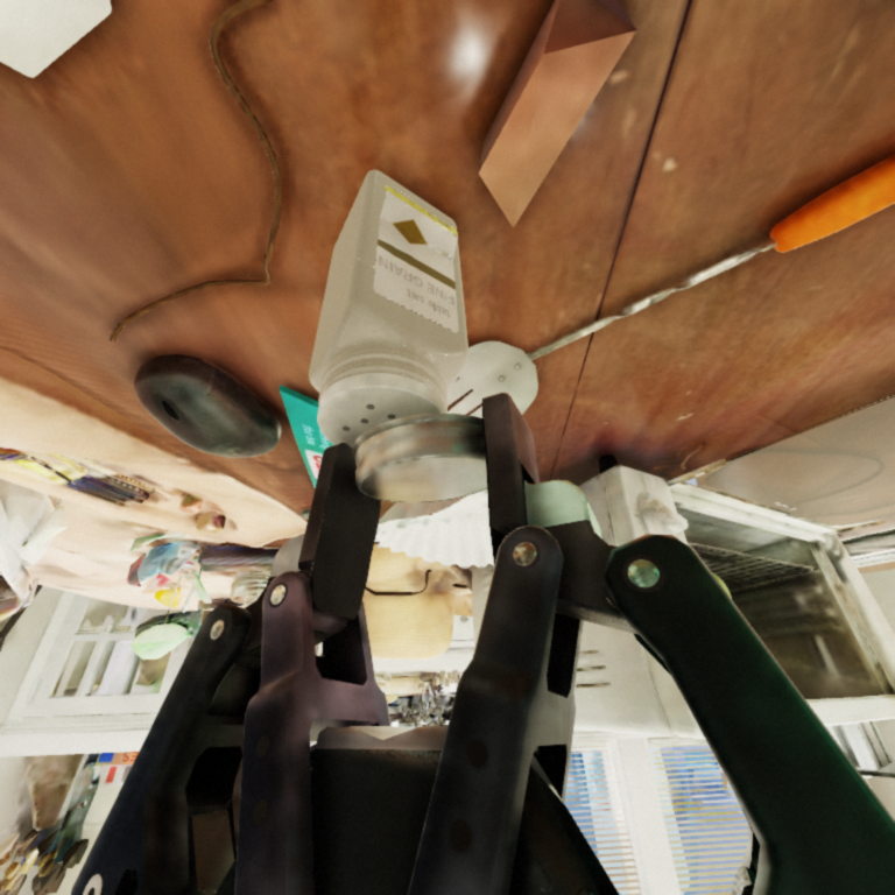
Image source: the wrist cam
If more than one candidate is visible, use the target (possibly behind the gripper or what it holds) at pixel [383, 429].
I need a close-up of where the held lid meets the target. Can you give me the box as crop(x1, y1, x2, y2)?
crop(200, 240, 640, 680)
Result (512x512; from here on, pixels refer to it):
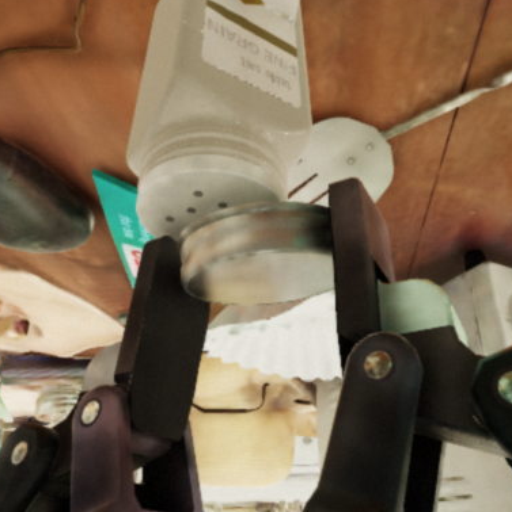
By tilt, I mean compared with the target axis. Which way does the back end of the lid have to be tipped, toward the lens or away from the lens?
Toward the lens
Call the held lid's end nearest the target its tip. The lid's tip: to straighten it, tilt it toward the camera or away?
Away, by 9°.
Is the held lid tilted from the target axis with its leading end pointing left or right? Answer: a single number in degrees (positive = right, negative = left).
-5
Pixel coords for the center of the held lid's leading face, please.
(266, 240)
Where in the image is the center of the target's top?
(213, 219)
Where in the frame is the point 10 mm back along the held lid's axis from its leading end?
(270, 277)
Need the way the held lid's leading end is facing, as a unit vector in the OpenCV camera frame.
[-0.10, -0.92, 0.38]
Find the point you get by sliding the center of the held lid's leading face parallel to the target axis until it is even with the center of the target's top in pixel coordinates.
(266, 218)
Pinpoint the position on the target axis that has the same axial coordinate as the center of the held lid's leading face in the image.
(211, 241)
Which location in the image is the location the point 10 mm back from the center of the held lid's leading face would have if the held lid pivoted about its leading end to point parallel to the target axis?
(267, 275)
